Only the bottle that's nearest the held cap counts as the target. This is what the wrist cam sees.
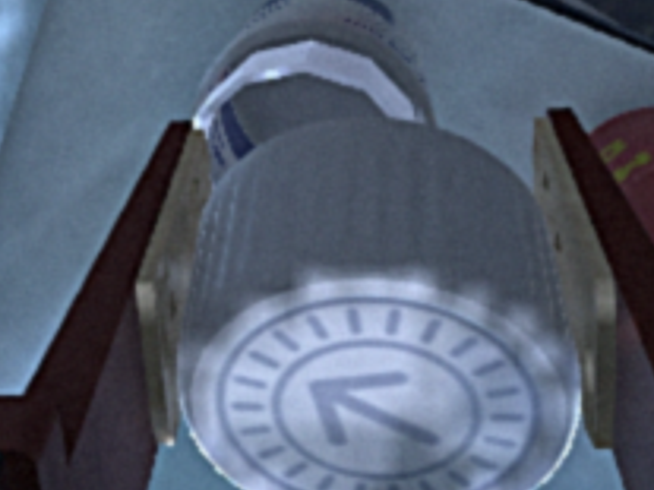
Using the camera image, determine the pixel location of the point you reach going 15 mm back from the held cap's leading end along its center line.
[373, 348]
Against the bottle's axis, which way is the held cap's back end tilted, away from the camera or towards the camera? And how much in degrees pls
23 degrees away
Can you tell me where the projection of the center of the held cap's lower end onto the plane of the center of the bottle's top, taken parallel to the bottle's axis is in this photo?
[371, 196]
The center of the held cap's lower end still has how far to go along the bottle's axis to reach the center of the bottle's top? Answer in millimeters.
23.7 mm
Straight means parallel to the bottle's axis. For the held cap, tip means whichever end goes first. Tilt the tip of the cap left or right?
Right
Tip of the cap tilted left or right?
Left
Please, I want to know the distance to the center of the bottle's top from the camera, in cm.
16.3 cm
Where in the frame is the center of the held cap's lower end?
[371, 255]
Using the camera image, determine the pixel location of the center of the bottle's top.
[300, 190]
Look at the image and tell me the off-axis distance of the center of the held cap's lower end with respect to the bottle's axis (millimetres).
11.1
